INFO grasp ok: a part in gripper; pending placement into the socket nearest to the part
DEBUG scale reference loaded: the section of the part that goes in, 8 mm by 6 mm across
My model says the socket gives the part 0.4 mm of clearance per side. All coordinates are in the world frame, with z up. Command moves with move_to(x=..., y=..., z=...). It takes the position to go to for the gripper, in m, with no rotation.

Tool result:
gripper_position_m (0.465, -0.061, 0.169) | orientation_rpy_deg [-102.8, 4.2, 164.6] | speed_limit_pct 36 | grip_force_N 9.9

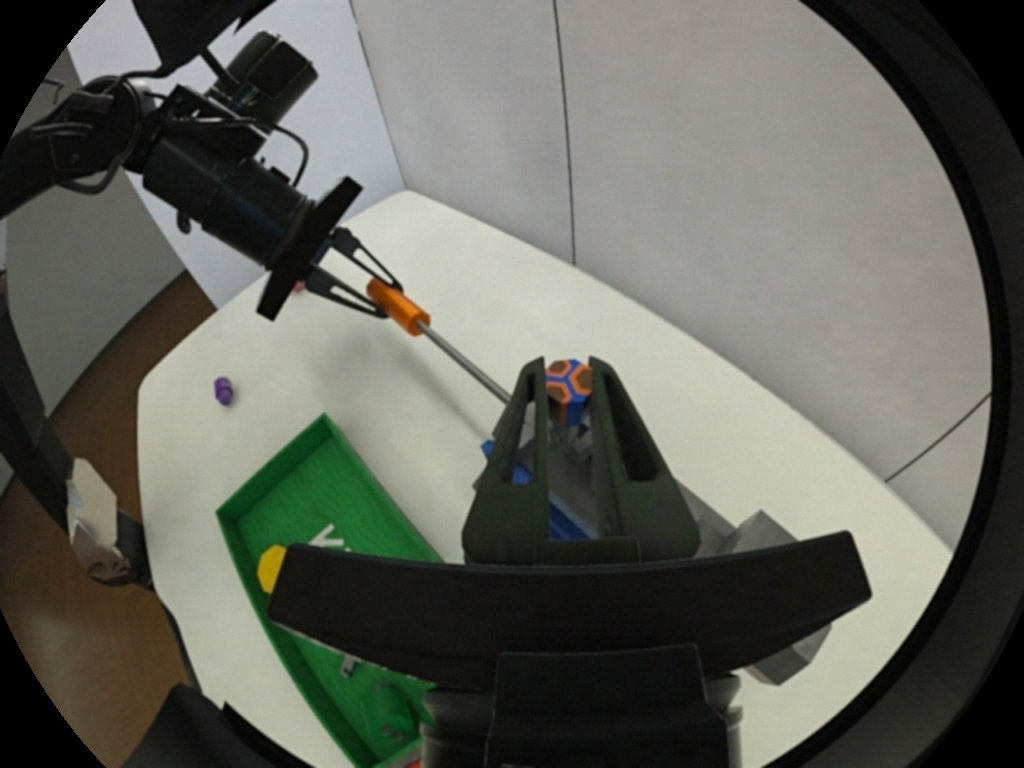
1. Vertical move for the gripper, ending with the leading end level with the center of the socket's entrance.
move_to(x=0.465, y=-0.061, z=0.166)
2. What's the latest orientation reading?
[-102.8, 4.2, 164.6]
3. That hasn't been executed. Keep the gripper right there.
move_to(x=0.465, y=-0.061, z=0.169)
